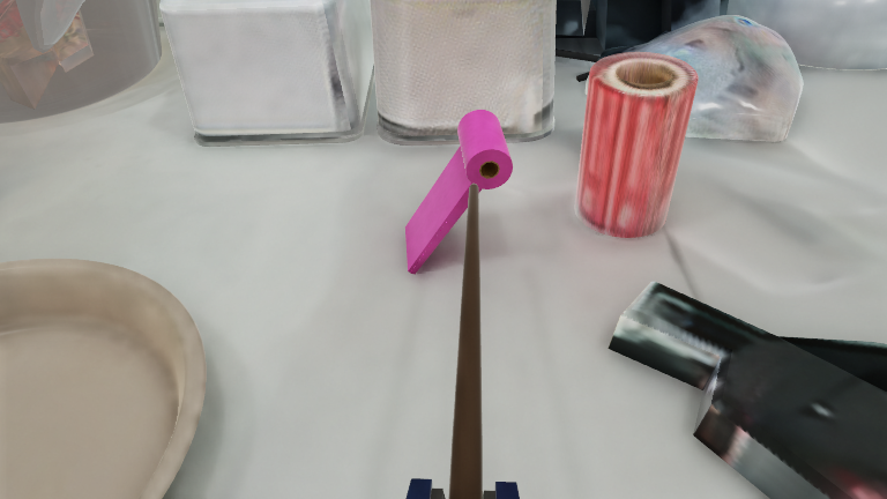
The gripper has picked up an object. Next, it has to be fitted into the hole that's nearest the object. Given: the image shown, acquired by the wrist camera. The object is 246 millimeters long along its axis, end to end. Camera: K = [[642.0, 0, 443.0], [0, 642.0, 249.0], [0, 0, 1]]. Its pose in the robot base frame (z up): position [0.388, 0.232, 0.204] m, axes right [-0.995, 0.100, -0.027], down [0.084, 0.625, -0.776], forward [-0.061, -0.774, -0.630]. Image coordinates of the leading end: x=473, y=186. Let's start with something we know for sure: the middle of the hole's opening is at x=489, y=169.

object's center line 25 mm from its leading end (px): x=473, y=211
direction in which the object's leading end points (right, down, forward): [0.05, -0.49, 0.87]
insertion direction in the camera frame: [-0.08, -0.63, 0.78]
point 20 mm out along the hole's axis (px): x=496, y=194
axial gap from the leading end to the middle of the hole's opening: 10 mm
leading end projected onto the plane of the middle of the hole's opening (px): x=471, y=174
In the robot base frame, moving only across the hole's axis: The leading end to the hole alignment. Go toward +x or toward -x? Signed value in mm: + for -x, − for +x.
8
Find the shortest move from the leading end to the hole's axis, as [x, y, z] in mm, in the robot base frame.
[-8.3, 0.1, 1.5]
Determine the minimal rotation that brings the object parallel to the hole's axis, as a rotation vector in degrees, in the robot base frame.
[-10, 0, 7]
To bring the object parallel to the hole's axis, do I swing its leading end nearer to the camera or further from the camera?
nearer
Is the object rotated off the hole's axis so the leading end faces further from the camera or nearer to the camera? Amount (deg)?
further, 11°
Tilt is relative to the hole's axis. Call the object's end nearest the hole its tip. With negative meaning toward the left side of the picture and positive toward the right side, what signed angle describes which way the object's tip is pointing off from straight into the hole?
+5°
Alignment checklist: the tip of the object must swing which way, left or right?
left
